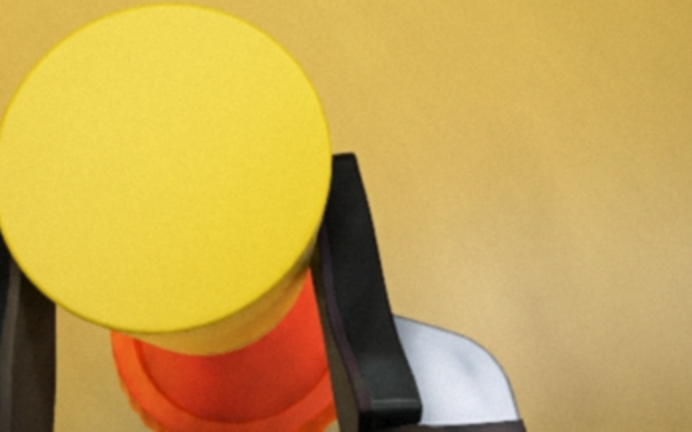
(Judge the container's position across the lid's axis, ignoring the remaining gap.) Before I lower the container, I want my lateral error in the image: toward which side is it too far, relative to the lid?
The left.
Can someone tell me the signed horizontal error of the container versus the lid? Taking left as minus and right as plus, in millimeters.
-1.5 mm
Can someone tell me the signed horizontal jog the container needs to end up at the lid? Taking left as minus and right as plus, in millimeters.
+1.5 mm
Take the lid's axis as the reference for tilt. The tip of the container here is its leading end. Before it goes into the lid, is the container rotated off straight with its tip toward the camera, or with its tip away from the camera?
It's rotated with its tip away from the camera.
